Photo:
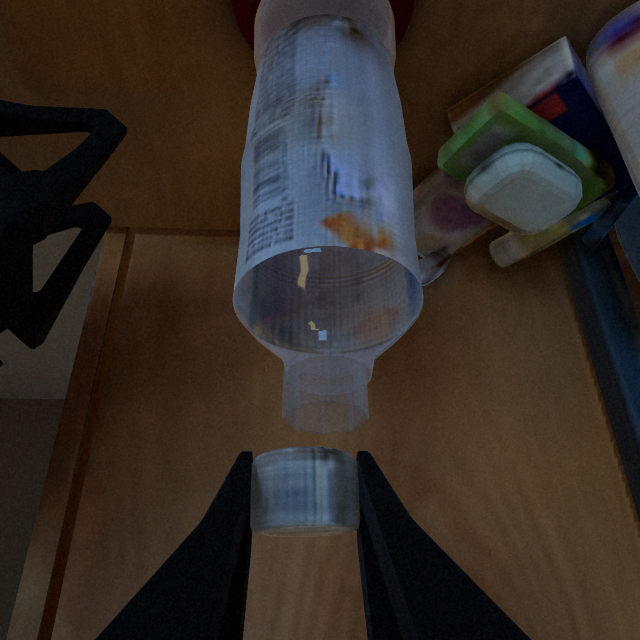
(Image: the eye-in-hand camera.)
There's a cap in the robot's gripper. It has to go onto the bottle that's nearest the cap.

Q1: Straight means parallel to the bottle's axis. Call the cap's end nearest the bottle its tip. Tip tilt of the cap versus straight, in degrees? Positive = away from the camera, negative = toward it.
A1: -7.1°
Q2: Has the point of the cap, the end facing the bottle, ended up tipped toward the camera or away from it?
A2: Toward the camera
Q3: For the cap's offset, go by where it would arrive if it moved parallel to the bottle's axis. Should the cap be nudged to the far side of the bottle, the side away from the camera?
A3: No
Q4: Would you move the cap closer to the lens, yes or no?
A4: Yes
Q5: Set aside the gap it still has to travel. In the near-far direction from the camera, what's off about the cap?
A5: It's too far from the camera.
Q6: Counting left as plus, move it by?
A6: -6 mm
